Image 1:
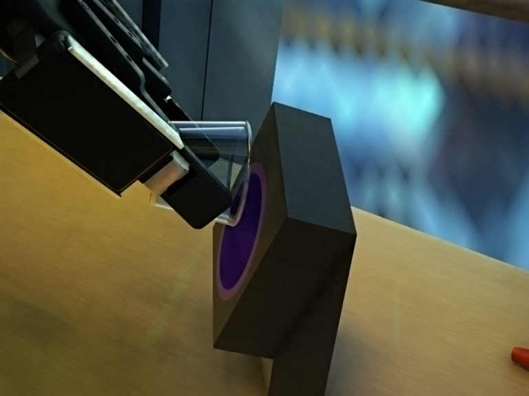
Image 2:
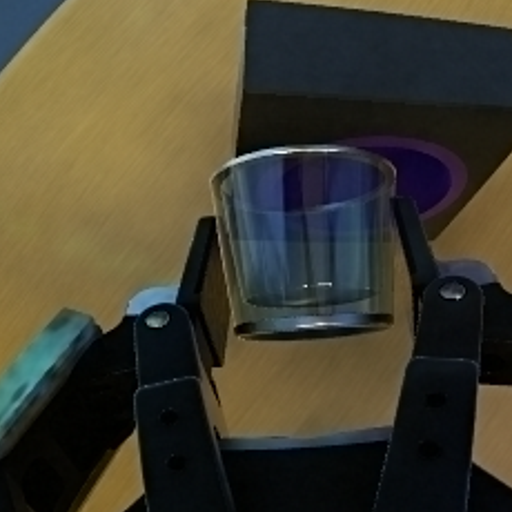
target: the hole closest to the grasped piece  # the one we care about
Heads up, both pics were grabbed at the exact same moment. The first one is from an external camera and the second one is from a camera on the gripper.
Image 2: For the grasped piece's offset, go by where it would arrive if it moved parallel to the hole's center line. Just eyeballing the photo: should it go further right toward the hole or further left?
It should go further right.

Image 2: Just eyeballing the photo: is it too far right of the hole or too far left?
It's too far left.

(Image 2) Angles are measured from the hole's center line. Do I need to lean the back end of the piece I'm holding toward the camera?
Yes.

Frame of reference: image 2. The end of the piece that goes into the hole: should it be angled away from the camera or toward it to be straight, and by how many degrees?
Away from the camera, 8°

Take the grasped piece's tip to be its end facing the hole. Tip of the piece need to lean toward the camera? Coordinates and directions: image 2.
No

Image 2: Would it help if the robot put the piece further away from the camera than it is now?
Yes

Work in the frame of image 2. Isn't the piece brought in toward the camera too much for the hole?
Yes
